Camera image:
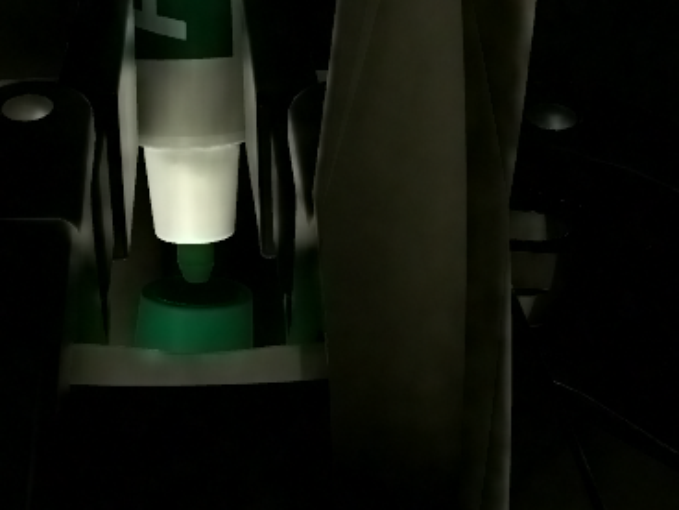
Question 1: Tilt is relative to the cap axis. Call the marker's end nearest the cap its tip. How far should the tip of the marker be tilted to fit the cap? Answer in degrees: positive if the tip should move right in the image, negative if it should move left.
-5°
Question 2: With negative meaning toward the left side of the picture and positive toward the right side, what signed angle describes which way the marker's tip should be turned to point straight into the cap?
-5°
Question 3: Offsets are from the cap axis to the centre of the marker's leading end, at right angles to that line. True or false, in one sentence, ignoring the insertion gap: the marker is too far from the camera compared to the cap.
False, it is not too far from the camera.
